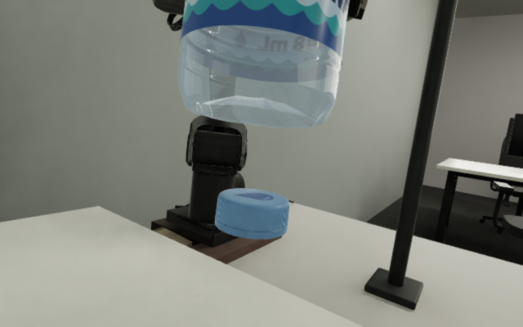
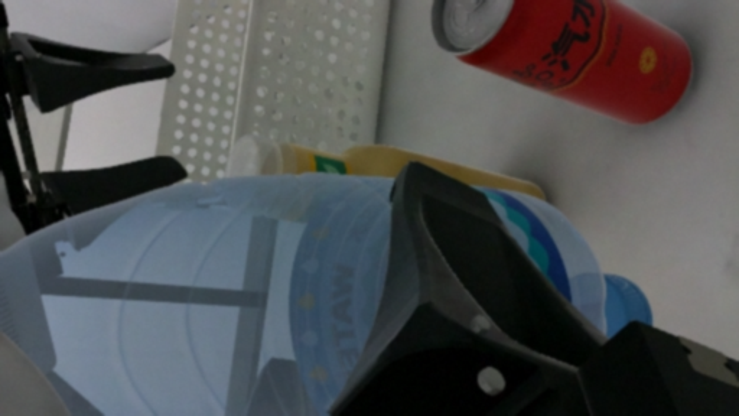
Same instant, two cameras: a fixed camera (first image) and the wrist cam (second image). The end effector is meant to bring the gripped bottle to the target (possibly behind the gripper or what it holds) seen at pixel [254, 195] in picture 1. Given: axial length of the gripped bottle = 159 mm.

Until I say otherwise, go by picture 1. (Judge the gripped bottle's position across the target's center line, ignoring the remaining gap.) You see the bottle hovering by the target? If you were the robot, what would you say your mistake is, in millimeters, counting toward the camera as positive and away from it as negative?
+1.8 mm
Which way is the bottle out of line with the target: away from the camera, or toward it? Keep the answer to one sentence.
It is out of line toward the camera.
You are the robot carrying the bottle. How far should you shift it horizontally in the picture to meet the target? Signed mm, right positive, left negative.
+3.9 mm
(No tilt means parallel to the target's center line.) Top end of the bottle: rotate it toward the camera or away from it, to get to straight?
Toward
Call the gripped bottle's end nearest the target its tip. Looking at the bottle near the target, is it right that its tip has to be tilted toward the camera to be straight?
No
